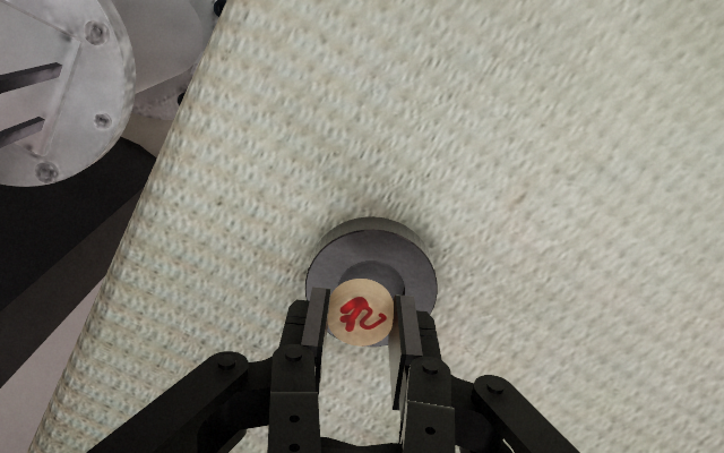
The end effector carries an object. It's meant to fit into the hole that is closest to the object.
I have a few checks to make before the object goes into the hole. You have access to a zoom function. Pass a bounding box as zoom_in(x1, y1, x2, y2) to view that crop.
zoom_in(250, 210, 430, 390)
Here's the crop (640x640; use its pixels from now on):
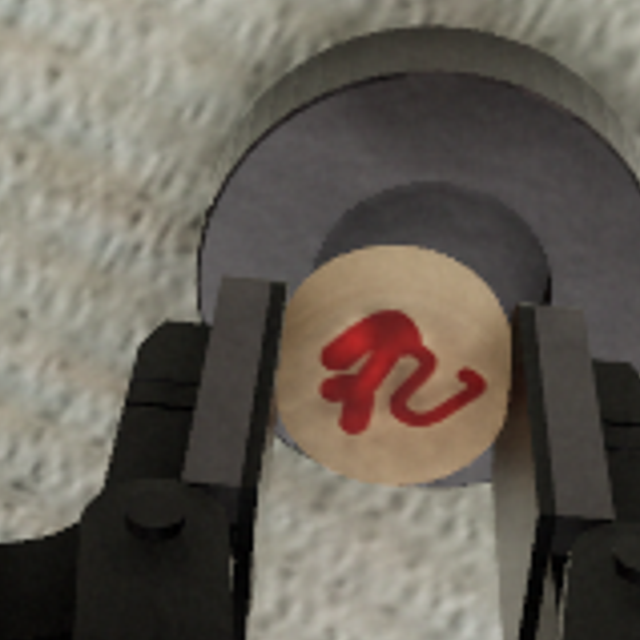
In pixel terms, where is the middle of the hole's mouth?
[431, 290]
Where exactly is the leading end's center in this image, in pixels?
[394, 335]
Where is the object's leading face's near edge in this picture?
[395, 238]
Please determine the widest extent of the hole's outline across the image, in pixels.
241
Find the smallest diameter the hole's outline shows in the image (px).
212
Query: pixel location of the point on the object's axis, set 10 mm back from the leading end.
[392, 393]
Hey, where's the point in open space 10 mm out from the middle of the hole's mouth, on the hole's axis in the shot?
[431, 331]
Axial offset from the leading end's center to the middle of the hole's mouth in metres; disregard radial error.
0.0307 m
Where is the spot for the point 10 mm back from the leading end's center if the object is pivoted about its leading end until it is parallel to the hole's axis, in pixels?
[393, 384]
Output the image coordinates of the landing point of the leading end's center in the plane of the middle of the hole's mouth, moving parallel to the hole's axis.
[398, 207]
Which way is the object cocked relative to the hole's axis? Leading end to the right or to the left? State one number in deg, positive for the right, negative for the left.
0
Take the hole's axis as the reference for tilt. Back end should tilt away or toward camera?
toward
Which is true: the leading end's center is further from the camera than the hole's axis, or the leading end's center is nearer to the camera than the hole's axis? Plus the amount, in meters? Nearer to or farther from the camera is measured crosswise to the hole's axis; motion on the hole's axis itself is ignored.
0.0111 m nearer
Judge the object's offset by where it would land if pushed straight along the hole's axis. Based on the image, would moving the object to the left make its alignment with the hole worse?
Yes
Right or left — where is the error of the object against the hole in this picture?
Left
